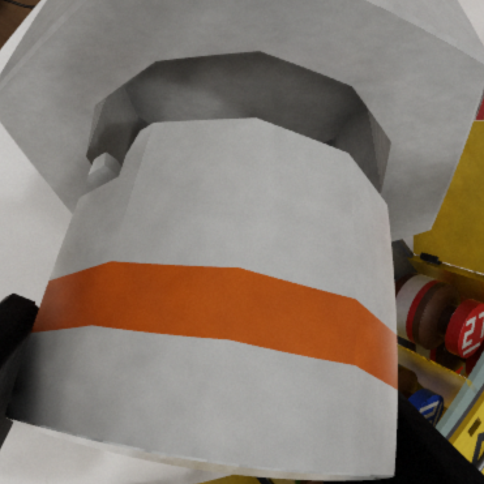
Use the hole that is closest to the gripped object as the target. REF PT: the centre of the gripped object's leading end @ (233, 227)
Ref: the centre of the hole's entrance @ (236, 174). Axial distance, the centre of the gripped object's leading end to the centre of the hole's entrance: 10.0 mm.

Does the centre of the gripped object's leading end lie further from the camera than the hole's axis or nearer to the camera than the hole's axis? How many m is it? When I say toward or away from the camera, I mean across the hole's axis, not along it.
further, 0.0053 m
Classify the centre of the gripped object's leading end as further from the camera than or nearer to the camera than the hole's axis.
further
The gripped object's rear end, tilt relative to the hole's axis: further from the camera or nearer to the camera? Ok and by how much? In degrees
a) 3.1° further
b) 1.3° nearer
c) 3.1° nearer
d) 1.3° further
c
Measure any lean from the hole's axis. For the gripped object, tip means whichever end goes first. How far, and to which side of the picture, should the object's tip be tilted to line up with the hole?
2.4° to the left
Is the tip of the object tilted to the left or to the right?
The tip is tilted to the right.
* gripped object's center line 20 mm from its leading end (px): (220, 316)
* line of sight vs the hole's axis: 53.7°
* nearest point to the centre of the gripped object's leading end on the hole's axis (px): (233, 214)
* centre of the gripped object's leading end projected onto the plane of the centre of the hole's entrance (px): (236, 188)
